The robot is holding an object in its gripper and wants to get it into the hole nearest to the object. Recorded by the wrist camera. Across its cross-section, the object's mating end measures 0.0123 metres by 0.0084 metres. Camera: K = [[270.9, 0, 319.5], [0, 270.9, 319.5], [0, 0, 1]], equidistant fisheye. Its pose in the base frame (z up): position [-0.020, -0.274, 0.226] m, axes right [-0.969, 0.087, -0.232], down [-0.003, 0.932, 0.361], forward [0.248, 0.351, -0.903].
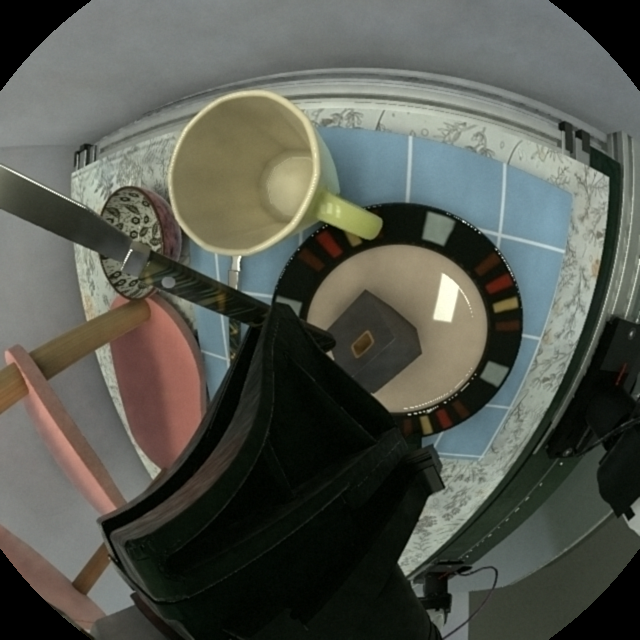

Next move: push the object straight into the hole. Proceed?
Not yet. Tilt the object's rear end 12° further from the camera, pivoting on its leading end. Shift the object 8.5 mm toward the top of the picture and 2.7 mm nearer to the camera. Then push it straight in.

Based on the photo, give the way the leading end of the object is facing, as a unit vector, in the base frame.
[-0.43, 0.60, -0.68]

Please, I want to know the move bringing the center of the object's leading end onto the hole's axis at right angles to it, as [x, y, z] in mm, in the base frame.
[-5.2, -7.0, -2.0]

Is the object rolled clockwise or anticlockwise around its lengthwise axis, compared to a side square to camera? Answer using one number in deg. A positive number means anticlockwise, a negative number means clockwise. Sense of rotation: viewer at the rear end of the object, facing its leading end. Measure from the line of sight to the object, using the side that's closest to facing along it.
-34

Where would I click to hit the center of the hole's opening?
[362, 344]

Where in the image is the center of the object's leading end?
[330, 344]

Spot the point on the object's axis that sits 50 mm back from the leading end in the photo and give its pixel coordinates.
[270, 319]

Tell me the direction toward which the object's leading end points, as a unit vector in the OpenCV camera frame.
[0.62, 0.31, 0.72]

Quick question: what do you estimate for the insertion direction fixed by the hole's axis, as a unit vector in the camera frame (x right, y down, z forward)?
[0.75, 0.36, 0.55]

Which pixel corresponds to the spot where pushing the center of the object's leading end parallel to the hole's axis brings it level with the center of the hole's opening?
[354, 354]

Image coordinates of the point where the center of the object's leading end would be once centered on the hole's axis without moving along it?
[338, 333]
